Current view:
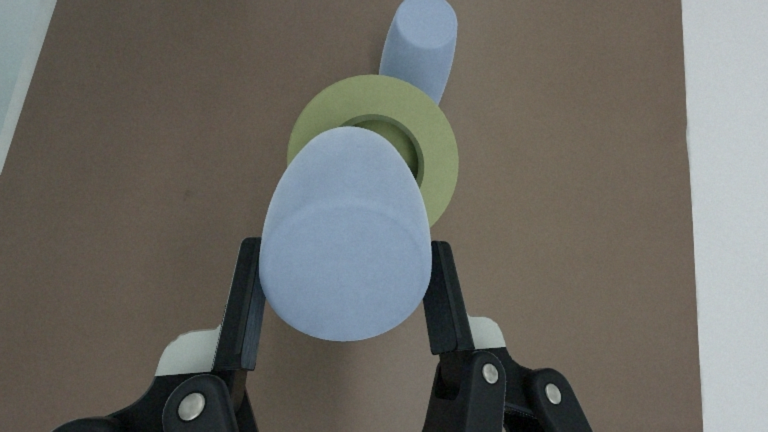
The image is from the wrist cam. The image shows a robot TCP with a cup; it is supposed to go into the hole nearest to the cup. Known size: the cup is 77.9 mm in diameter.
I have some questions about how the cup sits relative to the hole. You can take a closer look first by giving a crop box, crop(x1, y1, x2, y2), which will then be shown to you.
crop(180, 30, 480, 330)
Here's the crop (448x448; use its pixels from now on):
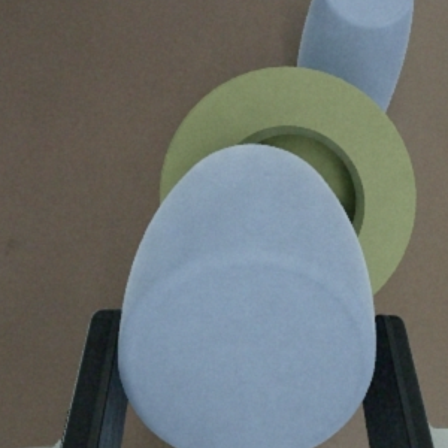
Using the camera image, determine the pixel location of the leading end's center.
(256, 234)
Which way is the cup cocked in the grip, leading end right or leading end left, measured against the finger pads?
Right
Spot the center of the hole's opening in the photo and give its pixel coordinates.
(287, 207)
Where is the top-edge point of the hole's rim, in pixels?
(286, 125)
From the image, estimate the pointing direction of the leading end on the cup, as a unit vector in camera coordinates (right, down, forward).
[-0.11, -0.38, 0.92]
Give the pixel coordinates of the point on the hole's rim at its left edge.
(210, 207)
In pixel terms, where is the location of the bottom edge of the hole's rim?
(288, 282)
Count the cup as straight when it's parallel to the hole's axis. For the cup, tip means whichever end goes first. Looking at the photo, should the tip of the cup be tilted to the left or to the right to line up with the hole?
To the right.
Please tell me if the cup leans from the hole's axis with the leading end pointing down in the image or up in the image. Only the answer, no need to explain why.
Up
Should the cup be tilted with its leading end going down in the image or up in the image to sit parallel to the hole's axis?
Down
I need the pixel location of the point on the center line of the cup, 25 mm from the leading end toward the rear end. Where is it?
(255, 251)
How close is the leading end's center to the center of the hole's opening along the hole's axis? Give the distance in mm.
Can't tell exactly when looking along the axis: about 19 to 40 mm. A side view would help.
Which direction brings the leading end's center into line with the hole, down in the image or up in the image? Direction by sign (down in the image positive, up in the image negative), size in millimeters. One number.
-10.3
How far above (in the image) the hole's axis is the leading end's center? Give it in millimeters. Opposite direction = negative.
-10.3
